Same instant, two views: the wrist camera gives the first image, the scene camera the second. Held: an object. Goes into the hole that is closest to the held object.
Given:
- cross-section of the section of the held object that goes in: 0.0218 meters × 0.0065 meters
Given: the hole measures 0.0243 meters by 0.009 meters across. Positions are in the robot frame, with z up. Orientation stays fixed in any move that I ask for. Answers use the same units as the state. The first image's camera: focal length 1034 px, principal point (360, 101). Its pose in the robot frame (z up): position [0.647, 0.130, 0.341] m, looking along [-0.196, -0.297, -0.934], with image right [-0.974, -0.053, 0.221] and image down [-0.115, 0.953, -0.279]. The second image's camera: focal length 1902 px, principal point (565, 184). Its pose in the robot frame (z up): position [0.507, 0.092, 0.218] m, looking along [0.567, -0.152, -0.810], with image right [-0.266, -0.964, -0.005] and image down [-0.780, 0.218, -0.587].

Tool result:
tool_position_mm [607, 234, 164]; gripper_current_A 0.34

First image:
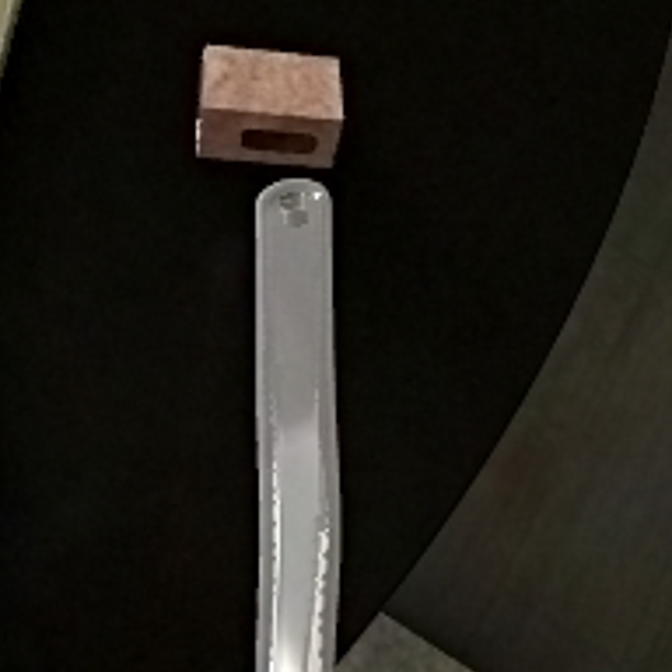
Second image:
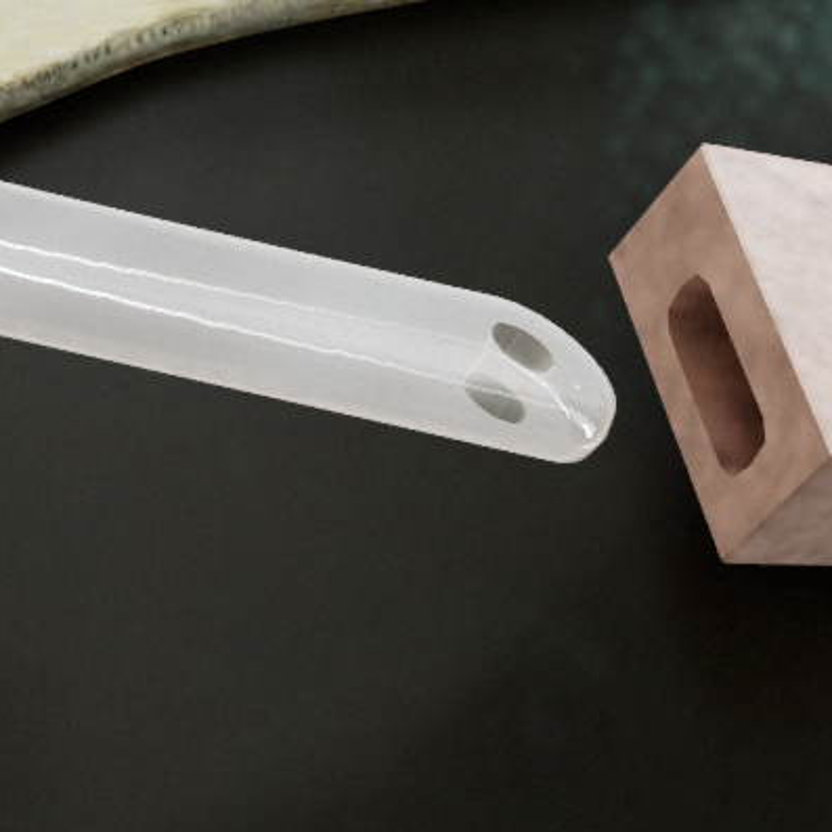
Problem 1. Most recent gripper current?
0.34 A
